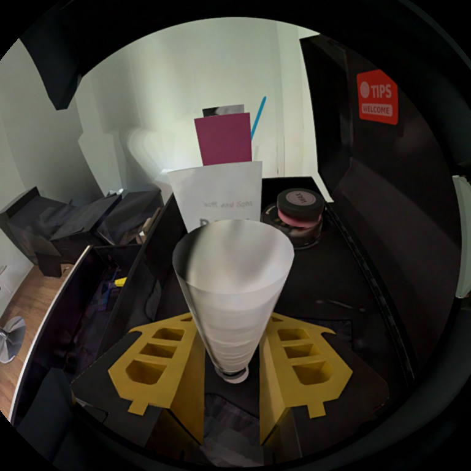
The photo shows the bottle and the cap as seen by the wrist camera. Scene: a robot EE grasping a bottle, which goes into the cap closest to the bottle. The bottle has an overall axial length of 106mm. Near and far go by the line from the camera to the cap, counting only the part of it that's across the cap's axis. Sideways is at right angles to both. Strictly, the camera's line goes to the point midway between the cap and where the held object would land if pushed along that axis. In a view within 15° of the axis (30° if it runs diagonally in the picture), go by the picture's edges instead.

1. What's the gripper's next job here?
Tilt the bottle's top 7 degrees left and 3 degrees away from the camera, pivoting on its bottom. Then push it straight in.
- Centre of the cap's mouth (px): [230, 364]
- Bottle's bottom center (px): [230, 363]
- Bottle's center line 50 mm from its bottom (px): [231, 336]
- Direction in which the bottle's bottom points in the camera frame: [-0.03, 0.78, 0.62]
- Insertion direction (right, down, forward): [0.10, 0.78, 0.62]
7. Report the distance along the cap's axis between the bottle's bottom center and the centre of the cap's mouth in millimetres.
Hard to tell at this size: roughly 0 to 8 mm. A closer look would help.
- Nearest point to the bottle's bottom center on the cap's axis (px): [230, 363]
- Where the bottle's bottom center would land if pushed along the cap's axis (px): [231, 364]
